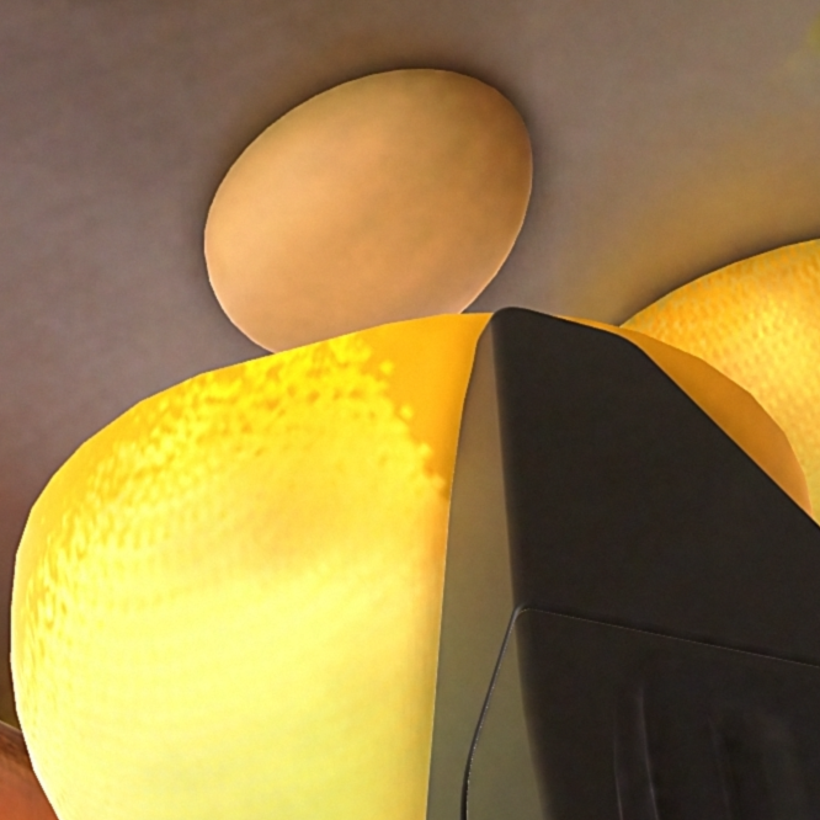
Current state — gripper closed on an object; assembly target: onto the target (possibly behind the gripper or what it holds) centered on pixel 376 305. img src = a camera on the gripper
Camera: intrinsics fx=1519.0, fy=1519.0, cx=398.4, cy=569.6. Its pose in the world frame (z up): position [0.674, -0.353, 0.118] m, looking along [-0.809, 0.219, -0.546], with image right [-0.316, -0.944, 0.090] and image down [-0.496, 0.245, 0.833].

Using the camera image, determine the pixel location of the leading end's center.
[416, 589]

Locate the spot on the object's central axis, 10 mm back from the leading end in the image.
[426, 689]

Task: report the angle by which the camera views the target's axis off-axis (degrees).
47°

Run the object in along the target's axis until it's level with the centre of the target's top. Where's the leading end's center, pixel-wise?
[380, 274]

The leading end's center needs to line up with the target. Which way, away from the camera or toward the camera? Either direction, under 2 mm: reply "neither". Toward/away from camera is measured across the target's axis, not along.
Away

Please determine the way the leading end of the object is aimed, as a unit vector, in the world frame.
[-0.07, 0.01, -1.00]

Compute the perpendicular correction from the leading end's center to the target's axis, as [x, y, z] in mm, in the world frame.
[-3.9, 1.7, 0.0]

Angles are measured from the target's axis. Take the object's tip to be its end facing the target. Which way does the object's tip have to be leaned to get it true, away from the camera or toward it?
Toward

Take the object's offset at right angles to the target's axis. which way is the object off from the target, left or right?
right

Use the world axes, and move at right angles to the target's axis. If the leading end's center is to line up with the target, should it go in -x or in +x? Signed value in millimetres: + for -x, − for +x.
4

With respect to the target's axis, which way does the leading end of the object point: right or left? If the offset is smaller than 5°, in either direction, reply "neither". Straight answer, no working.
neither

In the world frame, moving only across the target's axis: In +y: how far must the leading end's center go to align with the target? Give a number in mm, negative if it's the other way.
2
